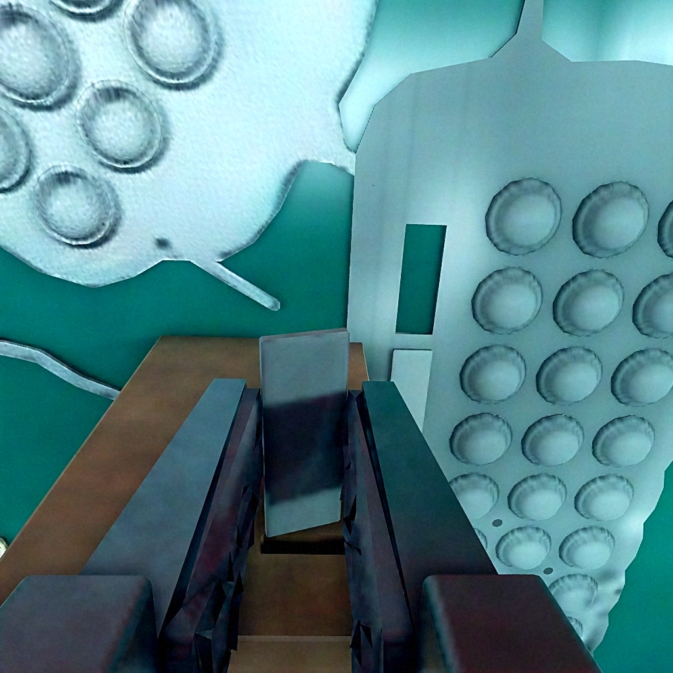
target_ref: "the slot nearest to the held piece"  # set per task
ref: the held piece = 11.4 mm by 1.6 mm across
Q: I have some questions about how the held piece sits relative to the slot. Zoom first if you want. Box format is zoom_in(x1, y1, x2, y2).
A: zoom_in(170, 320, 490, 640)
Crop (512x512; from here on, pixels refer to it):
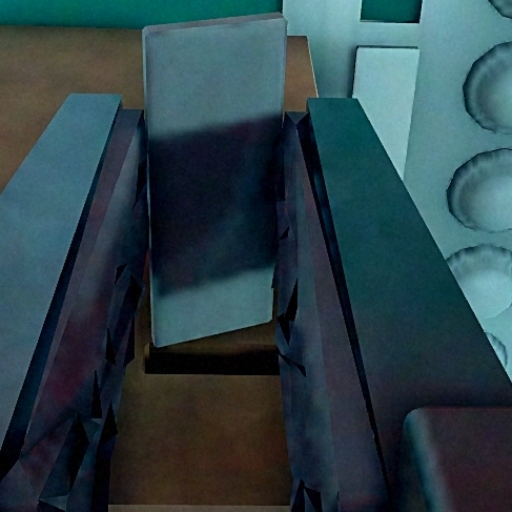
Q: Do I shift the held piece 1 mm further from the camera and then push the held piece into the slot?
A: No. That move goes the wrong way. Roll the held piece 17° clockwise, as seen from its rear end. Shift the held piece 1 mm nearer to the camera. Then guide it straight in.
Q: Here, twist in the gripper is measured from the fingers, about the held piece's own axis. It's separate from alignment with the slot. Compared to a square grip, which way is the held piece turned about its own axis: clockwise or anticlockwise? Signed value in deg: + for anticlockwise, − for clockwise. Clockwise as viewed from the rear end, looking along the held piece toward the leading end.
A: 17
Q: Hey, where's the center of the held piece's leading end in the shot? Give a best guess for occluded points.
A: (212, 329)
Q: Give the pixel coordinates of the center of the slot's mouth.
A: (214, 358)
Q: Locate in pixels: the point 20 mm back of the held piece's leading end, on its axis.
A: (214, 151)
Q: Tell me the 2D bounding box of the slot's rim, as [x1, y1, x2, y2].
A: [140, 342, 287, 375]
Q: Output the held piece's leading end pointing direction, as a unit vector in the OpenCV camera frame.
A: [-0.04, 0.91, 0.42]
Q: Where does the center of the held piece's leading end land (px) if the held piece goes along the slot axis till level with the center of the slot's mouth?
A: (212, 350)
